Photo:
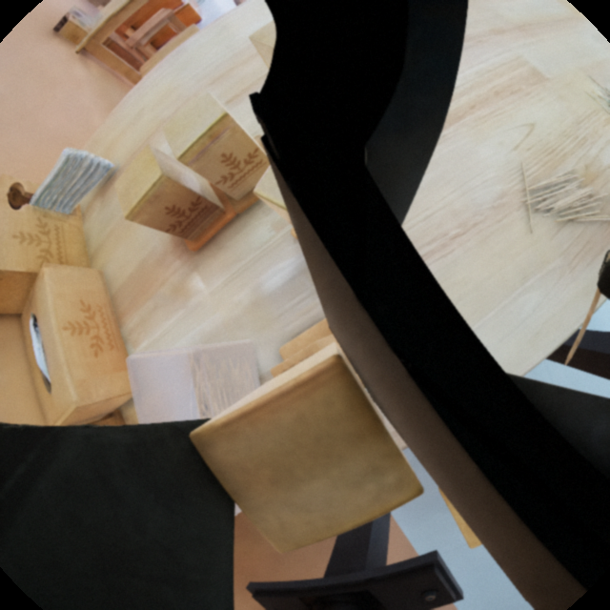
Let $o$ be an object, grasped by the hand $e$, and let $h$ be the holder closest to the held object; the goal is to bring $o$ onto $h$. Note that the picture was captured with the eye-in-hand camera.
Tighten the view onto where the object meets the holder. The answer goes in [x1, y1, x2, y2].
[140, 220, 450, 530]
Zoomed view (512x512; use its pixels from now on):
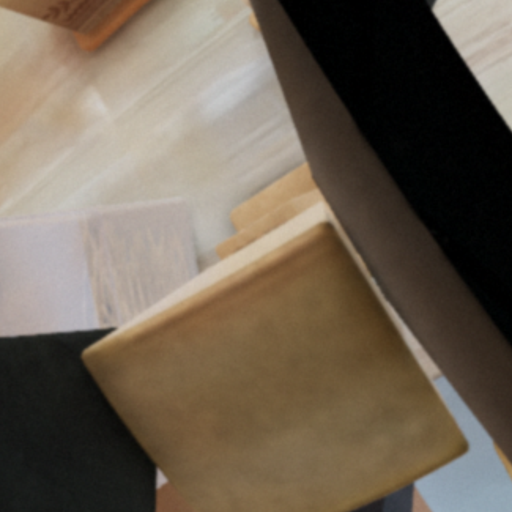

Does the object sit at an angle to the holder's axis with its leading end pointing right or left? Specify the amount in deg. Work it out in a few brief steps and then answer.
Leading end at (299, 295)
50 mm back along its center line: (288, 353)
If it were straight, that would be at (240, 367)
The difference has a component of 46.6 px right
At about 4.88 px/mm, that's 46.6 / 4.88 = 9.5 mm
Its back end leans asin(9.5 / 50) = 11° that way, so its leading end points left
=> 11° left

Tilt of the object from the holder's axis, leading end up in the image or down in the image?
Down

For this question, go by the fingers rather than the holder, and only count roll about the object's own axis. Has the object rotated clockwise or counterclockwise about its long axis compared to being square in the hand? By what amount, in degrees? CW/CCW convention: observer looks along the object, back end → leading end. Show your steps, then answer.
Across its leading end, its midline runs from (240, 328) to (360, 259)
Square in the fingers, that would run from (240, 328) to (360, 259)
So it's rolled about 0°
=> 0°

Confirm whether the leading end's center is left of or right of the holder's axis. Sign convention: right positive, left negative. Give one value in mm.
+9.1

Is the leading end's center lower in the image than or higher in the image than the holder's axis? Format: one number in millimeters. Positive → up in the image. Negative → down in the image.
-7.3

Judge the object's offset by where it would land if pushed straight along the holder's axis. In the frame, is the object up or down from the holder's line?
It's down from the line in the frame.

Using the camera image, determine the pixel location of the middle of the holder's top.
(275, 266)

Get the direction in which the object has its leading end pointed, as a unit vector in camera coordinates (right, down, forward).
[0.10, 0.10, 0.99]

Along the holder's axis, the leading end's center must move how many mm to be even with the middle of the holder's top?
5.4 mm

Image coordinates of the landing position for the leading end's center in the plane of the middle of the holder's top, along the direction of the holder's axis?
(303, 290)

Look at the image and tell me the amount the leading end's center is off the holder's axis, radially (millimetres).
11.6
